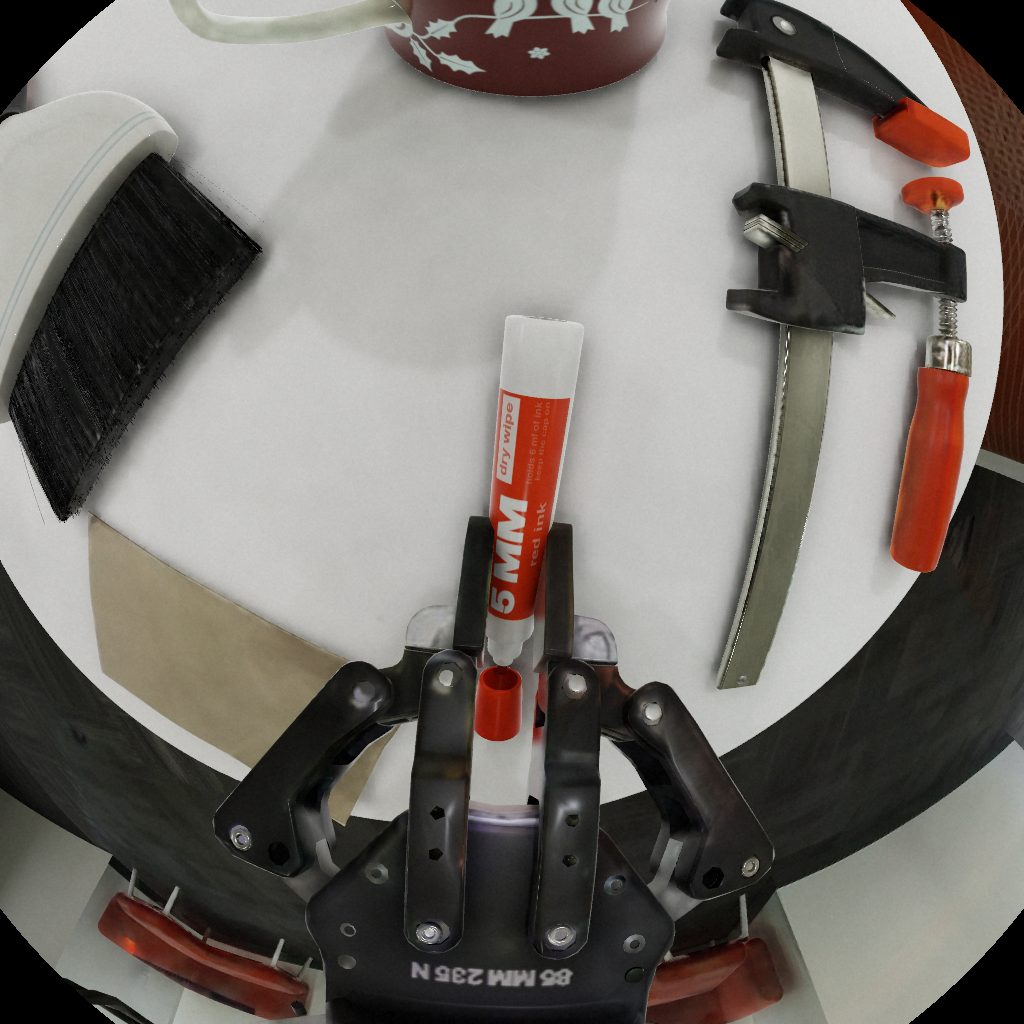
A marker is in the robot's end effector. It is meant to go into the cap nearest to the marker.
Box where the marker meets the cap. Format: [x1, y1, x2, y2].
[440, 580, 570, 710]
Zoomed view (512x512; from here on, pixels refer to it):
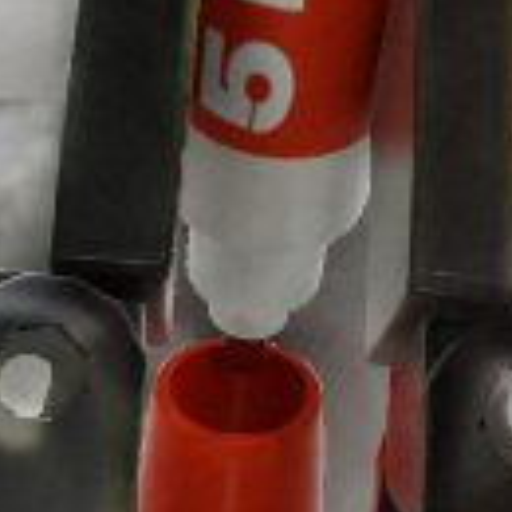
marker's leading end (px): [242, 362]
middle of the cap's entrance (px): [238, 388]
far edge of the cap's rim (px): [242, 345]
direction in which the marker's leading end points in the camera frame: [-0.10, 0.88, 0.46]
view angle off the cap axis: 49 deg
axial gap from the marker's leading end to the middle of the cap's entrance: 1.7 mm
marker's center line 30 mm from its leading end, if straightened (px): [266, 72]
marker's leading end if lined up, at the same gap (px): [239, 374]
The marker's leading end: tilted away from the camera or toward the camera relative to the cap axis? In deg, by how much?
away, 8 deg
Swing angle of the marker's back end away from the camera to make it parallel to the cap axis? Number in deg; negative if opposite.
8
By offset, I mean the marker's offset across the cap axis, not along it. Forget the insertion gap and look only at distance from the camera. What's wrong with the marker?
Too far from the camera.
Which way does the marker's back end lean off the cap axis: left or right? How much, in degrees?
right, 2 deg
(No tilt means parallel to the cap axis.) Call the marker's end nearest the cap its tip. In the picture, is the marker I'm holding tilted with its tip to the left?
Yes
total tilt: 8 deg
